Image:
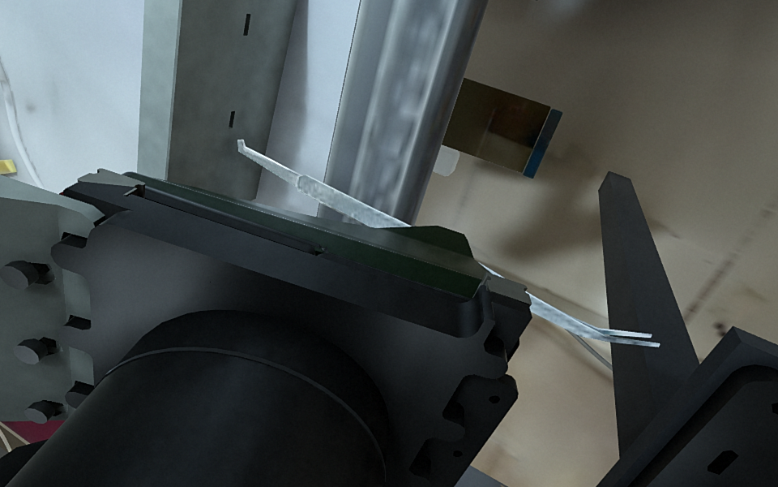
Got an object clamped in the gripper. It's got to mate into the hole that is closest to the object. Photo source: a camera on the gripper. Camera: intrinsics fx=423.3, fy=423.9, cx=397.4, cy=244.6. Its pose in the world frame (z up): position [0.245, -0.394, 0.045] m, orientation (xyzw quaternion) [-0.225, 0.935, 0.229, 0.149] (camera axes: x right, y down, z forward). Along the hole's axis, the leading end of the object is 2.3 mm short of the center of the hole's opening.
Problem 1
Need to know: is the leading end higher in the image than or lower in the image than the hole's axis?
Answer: lower
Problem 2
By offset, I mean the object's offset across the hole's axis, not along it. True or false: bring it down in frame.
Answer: False
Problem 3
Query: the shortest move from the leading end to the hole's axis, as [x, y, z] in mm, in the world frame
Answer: [0.0, -11.3, 3.7]
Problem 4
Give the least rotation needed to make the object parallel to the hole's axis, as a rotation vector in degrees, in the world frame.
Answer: [0, 1, -1]
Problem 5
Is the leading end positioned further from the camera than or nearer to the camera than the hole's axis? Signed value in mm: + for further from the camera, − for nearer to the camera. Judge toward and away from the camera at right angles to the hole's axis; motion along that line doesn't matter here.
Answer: +8.6
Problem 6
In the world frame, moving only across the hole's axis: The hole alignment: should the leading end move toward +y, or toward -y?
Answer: -y
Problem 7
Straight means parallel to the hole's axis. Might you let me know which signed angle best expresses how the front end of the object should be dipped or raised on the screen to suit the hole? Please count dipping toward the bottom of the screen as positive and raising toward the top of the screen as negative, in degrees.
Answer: -2°
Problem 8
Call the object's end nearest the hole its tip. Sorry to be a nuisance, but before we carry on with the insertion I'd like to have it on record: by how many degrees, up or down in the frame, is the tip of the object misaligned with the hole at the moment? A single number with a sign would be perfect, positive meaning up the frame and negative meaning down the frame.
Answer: -2°
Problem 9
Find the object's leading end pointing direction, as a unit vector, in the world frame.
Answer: [1.00, 0.02, 0.02]
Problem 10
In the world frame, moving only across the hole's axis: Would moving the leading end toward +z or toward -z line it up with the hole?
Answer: +z
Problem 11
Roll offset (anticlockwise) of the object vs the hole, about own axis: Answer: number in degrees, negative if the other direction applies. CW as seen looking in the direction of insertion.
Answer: 0
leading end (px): (237, 144)
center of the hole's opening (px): (231, 120)
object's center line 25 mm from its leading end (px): (281, 167)
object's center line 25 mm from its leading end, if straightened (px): (280, 168)
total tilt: 2 deg
